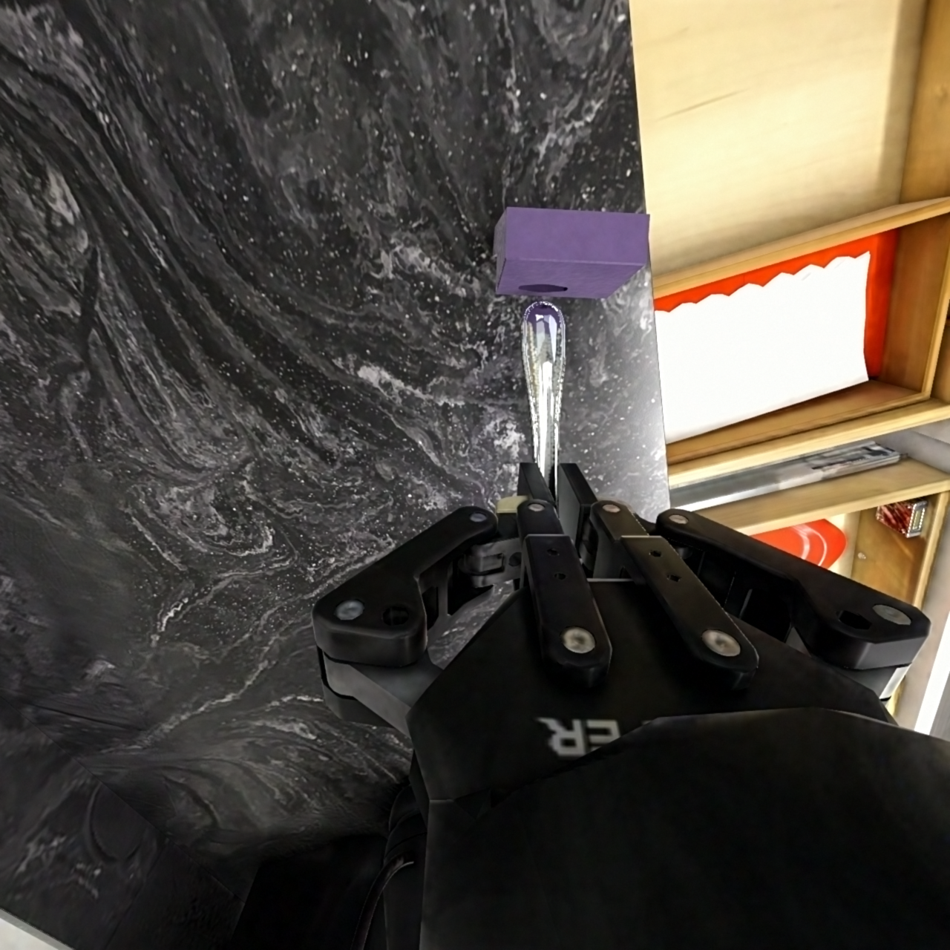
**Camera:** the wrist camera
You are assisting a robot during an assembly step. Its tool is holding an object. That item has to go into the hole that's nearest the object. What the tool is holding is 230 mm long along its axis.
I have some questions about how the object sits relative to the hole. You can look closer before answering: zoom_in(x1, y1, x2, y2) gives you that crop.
zoom_in(430, 230, 660, 460)
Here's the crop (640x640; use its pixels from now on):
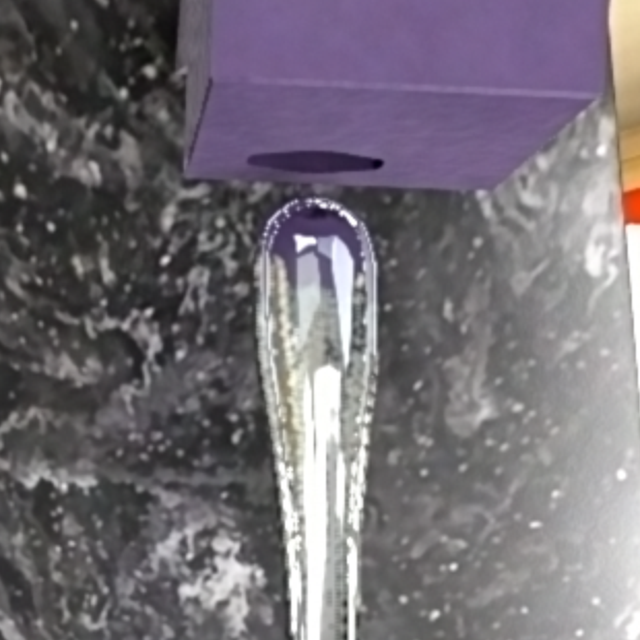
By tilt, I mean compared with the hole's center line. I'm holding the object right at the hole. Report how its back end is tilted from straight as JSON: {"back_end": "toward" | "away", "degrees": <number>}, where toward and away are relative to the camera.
{"back_end": "toward", "degrees": 18.0}
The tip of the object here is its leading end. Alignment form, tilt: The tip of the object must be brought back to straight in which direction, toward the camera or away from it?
The tip must be brought back 18.0° toward the camera.
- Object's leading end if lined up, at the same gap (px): [313, 198]
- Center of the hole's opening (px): [315, 162]
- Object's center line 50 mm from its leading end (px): [321, 487]
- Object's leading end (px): [312, 198]
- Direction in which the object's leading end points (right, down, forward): [0.01, -0.98, 0.21]
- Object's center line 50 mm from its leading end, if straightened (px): [299, 508]
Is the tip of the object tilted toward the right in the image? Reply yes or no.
no
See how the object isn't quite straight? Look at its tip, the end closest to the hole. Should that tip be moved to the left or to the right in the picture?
Right
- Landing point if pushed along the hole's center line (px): [314, 161]
